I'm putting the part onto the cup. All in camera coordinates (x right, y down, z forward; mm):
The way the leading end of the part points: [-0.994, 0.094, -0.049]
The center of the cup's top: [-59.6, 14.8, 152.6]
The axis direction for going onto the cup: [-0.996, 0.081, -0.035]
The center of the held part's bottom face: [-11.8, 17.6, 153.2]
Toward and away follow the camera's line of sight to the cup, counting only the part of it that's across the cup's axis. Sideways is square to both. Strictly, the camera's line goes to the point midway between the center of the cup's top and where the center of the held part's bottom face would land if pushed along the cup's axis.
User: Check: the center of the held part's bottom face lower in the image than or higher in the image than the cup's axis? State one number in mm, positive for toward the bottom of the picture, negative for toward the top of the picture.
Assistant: 7
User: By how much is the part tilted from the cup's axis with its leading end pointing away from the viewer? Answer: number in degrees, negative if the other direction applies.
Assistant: -1
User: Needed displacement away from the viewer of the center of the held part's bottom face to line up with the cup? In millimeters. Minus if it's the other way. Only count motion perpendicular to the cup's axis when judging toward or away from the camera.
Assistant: 1
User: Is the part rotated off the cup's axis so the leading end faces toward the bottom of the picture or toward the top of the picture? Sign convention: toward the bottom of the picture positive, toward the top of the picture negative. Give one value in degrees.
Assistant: 1
